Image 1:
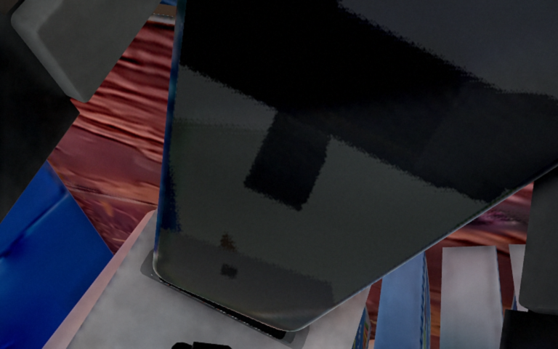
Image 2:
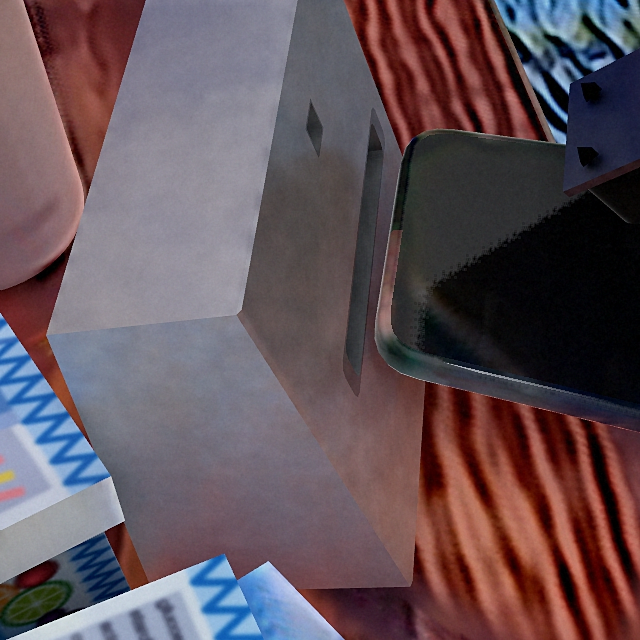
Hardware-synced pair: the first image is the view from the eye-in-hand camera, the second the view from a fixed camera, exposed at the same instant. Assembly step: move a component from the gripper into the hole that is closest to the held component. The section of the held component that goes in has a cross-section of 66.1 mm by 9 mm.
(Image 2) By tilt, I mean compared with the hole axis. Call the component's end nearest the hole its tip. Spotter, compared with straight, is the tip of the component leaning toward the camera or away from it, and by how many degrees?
Toward the camera, 17°

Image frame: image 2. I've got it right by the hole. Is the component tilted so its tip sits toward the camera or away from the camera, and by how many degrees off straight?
Tip toward the camera, 17°

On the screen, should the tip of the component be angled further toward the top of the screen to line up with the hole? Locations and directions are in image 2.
No

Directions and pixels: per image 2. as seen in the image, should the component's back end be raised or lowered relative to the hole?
it should be raised.

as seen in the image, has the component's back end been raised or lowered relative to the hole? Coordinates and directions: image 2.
it's been lowered.
